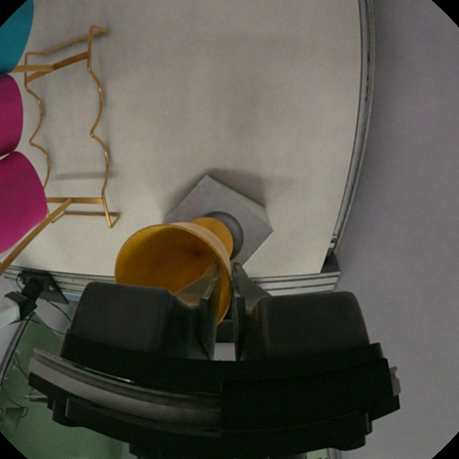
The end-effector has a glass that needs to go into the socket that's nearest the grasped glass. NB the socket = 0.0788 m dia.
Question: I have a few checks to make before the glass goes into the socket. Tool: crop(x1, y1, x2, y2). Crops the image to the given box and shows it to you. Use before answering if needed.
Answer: crop(70, 150, 240, 320)
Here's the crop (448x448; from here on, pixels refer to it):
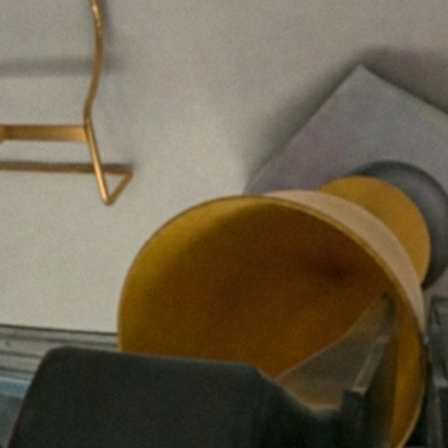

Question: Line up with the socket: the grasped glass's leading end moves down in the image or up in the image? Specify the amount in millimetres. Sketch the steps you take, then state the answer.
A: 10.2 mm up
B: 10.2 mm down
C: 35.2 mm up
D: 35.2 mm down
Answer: Leading end at (358, 247), socket at (385, 230)
Gap along the axis ≈ 10.9 mm
Pushed straight in, it lands at (363, 248)
Its miss has a component of 18.5 px down in the image
Scale that way ≈ 1.81 px/mm
Offset = 18.5 / 1.81 = 10.2 mm
Final answer: A

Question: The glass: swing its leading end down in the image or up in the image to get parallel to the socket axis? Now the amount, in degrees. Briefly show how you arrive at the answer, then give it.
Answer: Leading end at (358, 247)
50 mm back along its center line: (341, 267)
If it were straight, that would be at (333, 242)
The difference has a component of 24.4 px down in the image
At about 2.24 px/mm, that's 24.4 / 2.24 = 10.9 mm
Its back end leans asin(10.9 / 50) = 13° that way, so its leading end points up in the image
Final answer: Down, 13 degrees

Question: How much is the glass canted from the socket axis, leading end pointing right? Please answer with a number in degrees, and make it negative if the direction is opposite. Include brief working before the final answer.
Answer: Leading end at (358, 247)
50 mm back along its center line: (341, 267)
If it were straight, that would be at (333, 242)
The difference has a component of 7.0 px right
At about 2.16 px/mm, that's 7.0 / 2.16 = 3.2 mm
Its back end leans asin(3.2 / 50) = 4° that way, so its leading end points left
Final answer: -4
